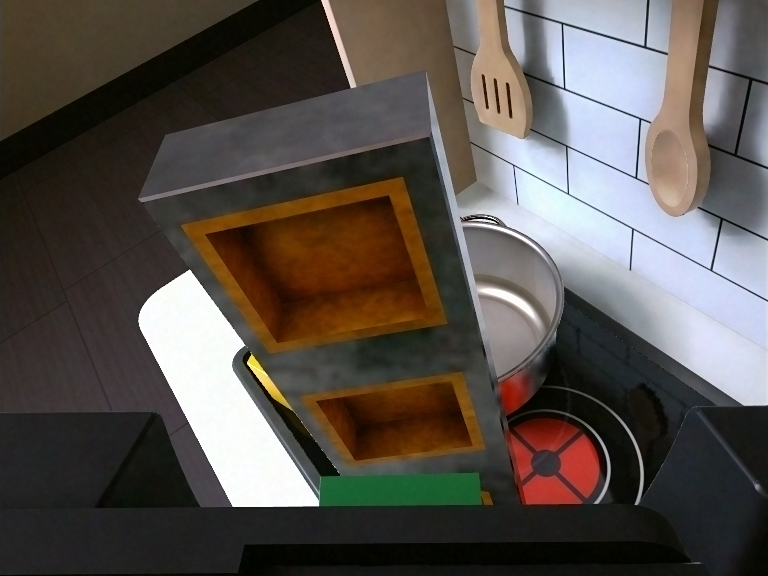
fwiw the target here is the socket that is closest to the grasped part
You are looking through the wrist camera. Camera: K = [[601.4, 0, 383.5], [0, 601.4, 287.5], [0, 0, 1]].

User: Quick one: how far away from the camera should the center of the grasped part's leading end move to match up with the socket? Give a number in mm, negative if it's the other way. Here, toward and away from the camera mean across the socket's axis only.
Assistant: 9.3
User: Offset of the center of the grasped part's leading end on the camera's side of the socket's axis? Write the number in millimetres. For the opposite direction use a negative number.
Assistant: 9.3
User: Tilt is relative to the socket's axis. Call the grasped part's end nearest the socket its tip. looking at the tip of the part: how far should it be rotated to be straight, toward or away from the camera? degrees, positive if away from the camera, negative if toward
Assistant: +7.4°
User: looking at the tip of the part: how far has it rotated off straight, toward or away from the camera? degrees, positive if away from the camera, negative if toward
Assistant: -7.4°
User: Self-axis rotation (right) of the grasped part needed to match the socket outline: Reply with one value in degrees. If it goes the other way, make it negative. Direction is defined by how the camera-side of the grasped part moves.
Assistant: -12.5
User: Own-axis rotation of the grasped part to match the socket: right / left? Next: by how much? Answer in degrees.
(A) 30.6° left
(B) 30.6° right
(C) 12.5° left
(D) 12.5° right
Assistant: C
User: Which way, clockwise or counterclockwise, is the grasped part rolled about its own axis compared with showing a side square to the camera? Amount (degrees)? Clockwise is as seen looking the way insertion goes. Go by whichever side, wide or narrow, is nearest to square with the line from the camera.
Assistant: Counterclockwise, 0.8°
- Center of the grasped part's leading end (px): (400, 496)
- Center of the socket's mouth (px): (398, 424)
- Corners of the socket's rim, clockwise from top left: (315, 401), (451, 381), (473, 445), (355, 460)
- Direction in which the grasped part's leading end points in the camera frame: [-0.01, -0.82, 0.57]
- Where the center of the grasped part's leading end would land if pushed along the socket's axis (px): (399, 408)
